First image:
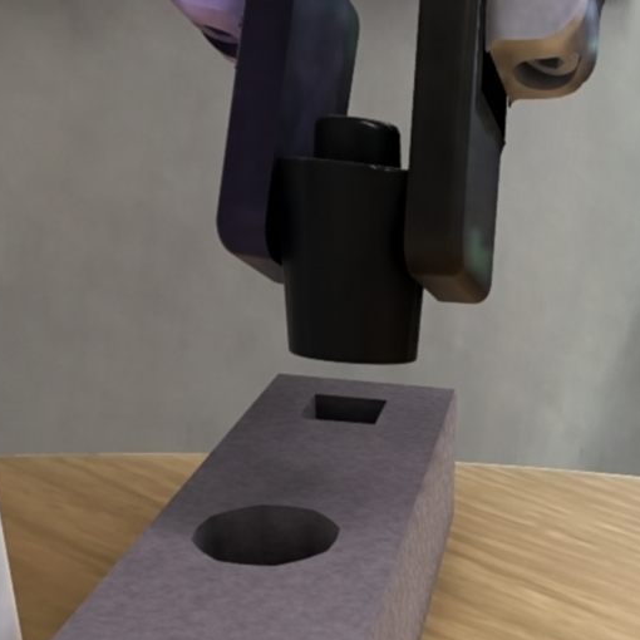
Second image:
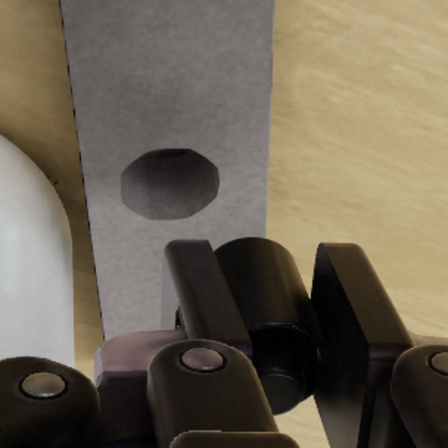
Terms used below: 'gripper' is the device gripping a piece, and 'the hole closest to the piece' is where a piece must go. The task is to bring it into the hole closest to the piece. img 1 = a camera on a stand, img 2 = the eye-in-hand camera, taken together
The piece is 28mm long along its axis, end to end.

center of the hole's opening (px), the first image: (267,533)
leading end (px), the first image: (353,356)
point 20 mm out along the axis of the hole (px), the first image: (259,390)
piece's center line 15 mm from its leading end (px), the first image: (356,233)
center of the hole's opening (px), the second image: (169,185)
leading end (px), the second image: (248,274)
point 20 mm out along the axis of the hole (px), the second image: (177,268)
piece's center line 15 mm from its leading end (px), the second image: (259,335)
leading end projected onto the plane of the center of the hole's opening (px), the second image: (231,170)
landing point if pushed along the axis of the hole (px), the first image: (356,531)

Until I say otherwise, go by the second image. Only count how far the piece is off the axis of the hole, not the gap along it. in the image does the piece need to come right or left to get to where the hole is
left

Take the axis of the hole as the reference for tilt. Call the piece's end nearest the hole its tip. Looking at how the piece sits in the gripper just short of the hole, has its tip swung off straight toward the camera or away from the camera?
Its tip has swung 11° away from the camera.

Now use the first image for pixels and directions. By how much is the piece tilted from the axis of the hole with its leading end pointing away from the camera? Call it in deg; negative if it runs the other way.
-11
